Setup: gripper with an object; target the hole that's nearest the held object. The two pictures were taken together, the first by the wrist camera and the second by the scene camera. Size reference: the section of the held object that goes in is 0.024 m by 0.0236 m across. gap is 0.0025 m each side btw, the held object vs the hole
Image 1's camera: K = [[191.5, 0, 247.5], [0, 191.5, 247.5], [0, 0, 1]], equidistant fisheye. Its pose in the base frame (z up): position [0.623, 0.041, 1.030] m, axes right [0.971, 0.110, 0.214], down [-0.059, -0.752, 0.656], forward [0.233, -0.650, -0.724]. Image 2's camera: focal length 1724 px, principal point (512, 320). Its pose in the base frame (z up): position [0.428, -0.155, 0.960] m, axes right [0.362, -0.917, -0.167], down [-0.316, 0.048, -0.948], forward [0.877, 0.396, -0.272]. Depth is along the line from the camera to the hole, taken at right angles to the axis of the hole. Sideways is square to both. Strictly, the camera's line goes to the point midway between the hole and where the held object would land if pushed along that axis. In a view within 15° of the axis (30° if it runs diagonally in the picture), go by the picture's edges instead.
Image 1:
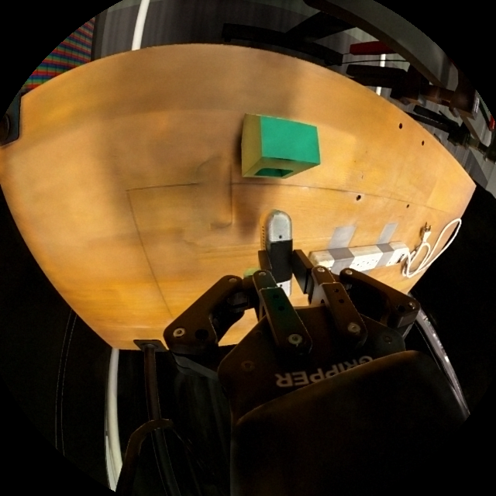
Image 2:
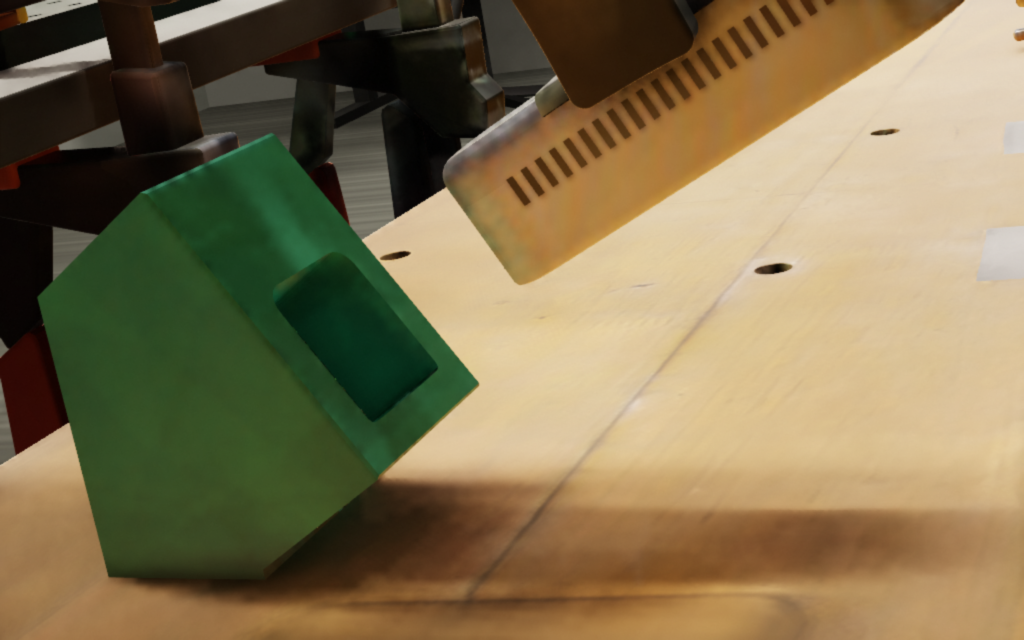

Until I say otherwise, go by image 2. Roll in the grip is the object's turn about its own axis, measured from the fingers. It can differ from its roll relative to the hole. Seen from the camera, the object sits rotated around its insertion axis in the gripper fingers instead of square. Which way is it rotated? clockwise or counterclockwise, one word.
clockwise
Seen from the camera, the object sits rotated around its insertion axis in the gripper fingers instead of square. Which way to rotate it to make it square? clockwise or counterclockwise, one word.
counterclockwise
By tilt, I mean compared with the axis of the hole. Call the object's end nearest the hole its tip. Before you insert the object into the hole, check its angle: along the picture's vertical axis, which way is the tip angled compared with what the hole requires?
Up
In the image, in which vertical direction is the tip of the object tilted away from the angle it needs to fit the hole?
Up
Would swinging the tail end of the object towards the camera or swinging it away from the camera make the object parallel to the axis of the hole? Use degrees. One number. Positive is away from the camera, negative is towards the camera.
-4
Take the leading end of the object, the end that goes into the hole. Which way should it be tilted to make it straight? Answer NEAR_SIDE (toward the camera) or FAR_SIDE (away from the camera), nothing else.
FAR_SIDE
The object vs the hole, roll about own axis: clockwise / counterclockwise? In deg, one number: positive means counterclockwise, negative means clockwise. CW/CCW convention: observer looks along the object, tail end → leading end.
5
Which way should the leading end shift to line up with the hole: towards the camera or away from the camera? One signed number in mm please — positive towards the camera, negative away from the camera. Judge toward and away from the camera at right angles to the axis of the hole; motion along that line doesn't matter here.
0.6
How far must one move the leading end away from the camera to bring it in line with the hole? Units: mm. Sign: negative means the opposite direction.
-0.6
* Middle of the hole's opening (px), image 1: (273, 172)
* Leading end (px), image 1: (274, 209)
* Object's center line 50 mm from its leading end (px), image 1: (276, 264)
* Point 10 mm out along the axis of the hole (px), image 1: (273, 184)
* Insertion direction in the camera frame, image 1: [-0.02, -0.99, -0.16]
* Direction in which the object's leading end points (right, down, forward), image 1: [-0.07, -0.96, -0.28]
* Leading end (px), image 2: (480, 225)
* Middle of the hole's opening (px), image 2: (356, 332)
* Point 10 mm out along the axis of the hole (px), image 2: (392, 300)
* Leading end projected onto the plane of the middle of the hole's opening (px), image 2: (357, 330)
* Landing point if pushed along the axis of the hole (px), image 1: (273, 172)
